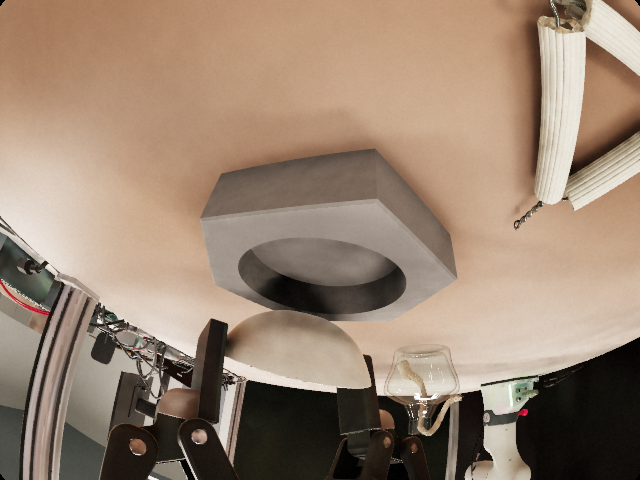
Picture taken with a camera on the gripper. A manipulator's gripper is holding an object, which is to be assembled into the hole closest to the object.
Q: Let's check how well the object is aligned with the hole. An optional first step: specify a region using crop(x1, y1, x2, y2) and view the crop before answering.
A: crop(200, 90, 560, 450)
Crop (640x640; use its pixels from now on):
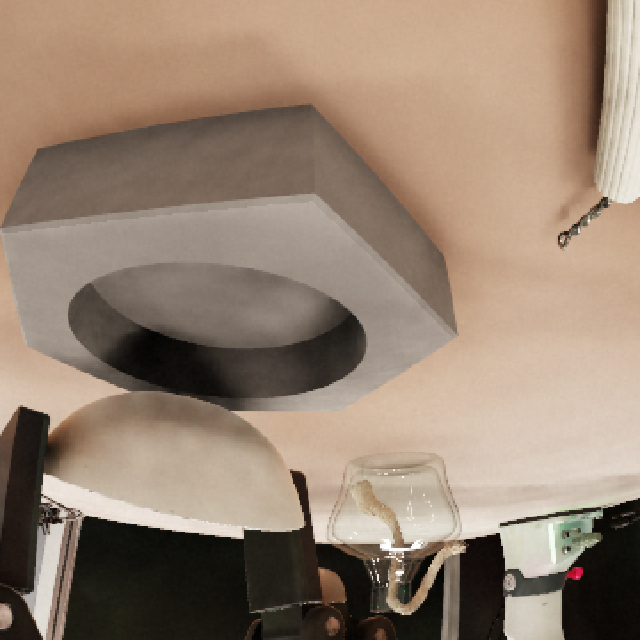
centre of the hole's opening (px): (214, 348)
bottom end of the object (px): (187, 400)
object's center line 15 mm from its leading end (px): (173, 459)
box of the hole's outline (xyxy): [67, 262, 367, 398]
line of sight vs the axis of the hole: 66°
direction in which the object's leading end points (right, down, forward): [0.21, -0.90, 0.39]
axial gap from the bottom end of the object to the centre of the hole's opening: 0.56 cm
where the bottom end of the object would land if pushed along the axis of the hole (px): (190, 379)
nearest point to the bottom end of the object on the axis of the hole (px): (211, 373)
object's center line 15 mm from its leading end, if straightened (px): (179, 459)

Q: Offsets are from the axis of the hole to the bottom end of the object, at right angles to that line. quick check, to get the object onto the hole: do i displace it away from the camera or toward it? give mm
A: toward the camera, 20.8 mm

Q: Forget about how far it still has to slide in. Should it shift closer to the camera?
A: Yes

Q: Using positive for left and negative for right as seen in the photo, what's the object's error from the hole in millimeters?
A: +4.6 mm

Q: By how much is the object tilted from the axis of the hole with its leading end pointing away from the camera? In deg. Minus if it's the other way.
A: -11

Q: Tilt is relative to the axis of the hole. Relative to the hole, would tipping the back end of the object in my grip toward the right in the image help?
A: Yes

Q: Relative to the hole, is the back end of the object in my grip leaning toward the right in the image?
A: No
